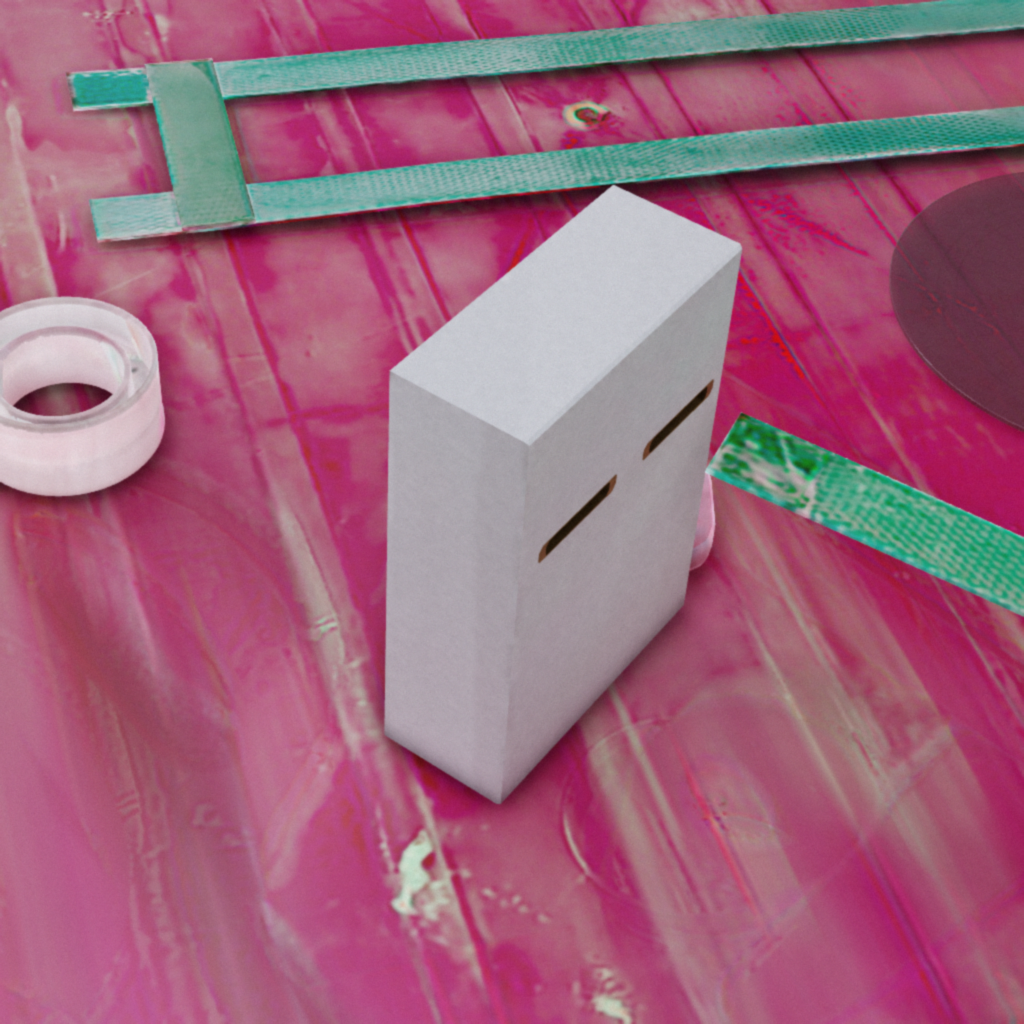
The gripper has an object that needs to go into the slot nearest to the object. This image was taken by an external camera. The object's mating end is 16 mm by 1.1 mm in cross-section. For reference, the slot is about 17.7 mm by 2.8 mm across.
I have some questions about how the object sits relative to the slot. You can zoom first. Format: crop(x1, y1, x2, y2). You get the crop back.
crop(534, 150, 1024, 640)
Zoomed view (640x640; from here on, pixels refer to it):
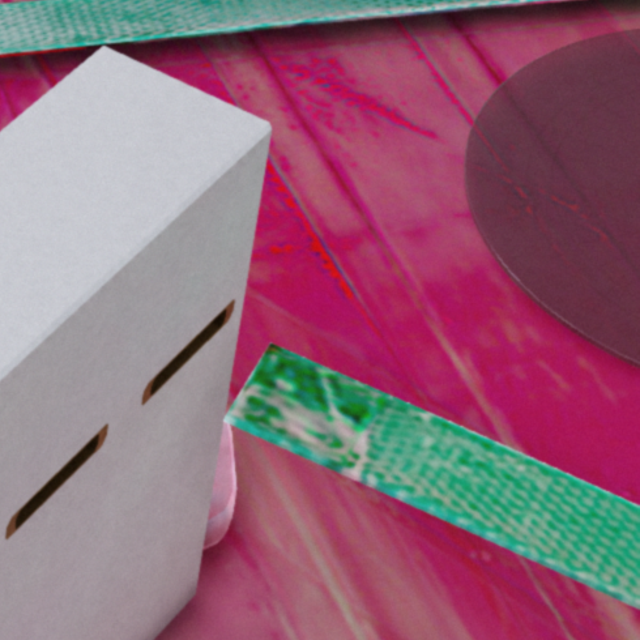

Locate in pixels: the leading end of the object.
(247, 381)

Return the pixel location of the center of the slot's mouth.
(188, 351)

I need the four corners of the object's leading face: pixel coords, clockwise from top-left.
(270, 342), (268, 347), (223, 420), (224, 416)

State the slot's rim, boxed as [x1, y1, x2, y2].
[149, 307, 227, 397]

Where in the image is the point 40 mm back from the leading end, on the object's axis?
(539, 521)

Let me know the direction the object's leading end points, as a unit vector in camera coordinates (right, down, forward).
[-0.88, -0.44, 0.18]

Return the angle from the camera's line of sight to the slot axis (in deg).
70.4 deg

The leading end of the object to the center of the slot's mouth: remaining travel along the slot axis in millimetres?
9 mm

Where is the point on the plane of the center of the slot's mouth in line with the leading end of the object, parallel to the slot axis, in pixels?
(189, 351)

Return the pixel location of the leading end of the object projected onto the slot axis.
(247, 381)

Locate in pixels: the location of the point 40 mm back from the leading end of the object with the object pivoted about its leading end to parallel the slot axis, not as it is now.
(530, 524)

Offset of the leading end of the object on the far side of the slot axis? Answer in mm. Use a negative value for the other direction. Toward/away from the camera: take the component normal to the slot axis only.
0

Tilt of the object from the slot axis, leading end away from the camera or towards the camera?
Towards
